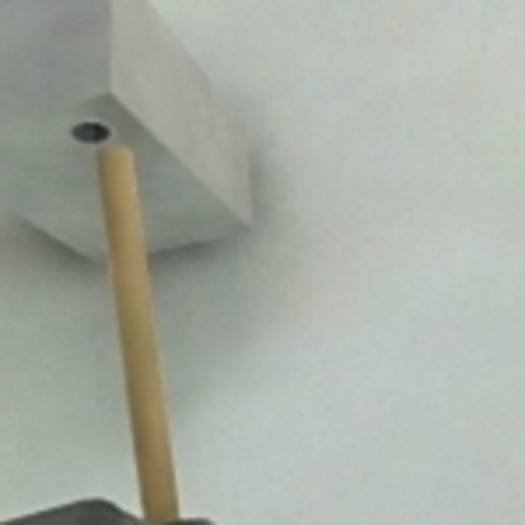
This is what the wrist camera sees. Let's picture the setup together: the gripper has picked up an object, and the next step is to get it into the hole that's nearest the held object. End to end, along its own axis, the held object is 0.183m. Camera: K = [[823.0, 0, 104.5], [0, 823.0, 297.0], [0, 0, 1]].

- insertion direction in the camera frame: [0.00, -0.95, 0.32]

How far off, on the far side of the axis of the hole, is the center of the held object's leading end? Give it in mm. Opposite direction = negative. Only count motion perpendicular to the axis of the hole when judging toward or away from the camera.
-4.5
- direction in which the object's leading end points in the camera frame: [-0.12, -0.93, 0.34]
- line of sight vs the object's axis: 61°

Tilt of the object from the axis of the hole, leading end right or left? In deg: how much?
left, 7°

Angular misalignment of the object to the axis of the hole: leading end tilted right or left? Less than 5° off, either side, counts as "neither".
left
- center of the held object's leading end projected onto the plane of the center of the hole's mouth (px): (112, 120)

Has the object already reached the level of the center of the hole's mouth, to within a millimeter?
no
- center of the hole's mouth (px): (91, 132)
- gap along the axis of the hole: 6.9 mm
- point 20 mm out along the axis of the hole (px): (90, 231)
